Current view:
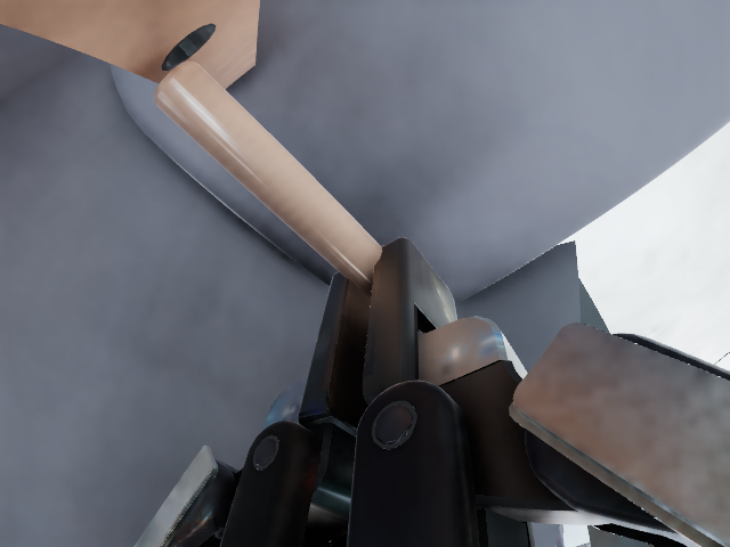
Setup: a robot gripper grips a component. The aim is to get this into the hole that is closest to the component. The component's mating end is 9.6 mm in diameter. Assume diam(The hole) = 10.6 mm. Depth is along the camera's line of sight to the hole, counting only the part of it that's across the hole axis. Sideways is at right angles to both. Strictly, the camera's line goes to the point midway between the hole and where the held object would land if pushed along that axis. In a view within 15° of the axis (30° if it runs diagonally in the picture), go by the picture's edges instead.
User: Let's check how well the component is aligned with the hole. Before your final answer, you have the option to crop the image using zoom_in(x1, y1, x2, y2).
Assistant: zoom_in(10, 0, 350, 340)
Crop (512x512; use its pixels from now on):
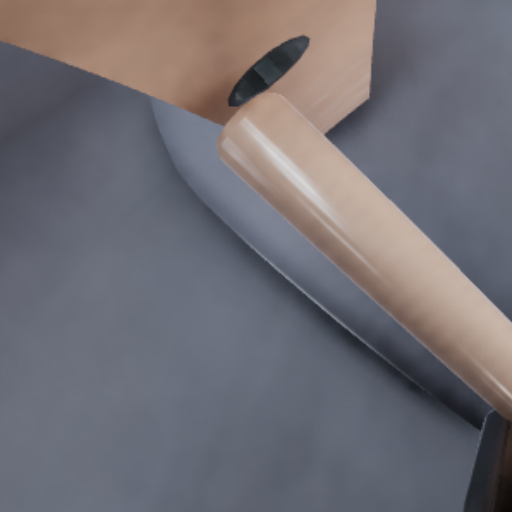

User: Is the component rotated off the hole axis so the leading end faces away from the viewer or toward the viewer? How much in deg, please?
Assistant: 1 degree toward

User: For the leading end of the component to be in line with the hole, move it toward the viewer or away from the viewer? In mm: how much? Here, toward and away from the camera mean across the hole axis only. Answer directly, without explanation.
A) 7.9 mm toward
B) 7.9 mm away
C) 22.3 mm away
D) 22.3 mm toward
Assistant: B

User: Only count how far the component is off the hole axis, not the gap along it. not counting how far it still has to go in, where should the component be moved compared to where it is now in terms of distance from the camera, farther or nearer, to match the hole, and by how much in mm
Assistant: farther, 7.9 mm

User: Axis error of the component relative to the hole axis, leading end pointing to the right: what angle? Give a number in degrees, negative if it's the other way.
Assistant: -5

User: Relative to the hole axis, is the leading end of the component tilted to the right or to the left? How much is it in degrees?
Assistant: 5 degrees left

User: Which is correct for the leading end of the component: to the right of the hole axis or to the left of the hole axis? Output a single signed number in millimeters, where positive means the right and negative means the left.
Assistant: -5.9

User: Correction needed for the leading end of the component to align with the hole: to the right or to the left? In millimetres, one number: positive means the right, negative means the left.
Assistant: +5.9
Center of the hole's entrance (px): [268, 71]
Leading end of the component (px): [242, 119]
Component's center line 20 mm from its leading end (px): [364, 235]
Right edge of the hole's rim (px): [302, 44]
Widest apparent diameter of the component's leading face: 88 px
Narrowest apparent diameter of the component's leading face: 20 px
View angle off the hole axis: 72 degrees
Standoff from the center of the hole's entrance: 4.8 mm
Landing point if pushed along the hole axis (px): [217, 90]
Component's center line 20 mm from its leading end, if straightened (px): [353, 245]
